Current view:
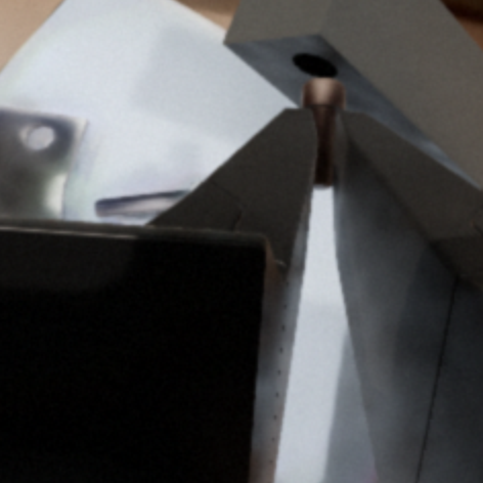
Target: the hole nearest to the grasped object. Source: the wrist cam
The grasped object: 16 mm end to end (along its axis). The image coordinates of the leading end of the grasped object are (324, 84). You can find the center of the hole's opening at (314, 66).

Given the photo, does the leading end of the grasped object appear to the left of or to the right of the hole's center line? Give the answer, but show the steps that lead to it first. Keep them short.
Leading end at (324, 84), hole at (314, 66)
Gap along the axis ≈ 2.7 mm
Pushed straight in, it lands at (329, 70)
Its miss has a component of 14.9 px to the right
Scale that way ≈ 6.34 px/mm
Offset = 14.9 / 6.34 = 2.4 mm
Answer: Right
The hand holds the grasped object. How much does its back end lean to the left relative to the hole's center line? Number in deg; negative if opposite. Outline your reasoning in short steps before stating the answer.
Leading end at (324, 84)
10 mm back along its center line: (321, 145)
If it were straight, that would be at (303, 141)
The difference has a component of 17.9 px to the right
At about 6.66 px/mm, that's 17.9 / 6.66 = 2.7 mm
Its back end leans asin(2.7 / 10) = 16° that way, so its leading end points to the left
Answer: -16
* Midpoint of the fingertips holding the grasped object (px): (316, 143)
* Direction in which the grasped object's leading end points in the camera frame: [0.09, -0.91, 0.40]
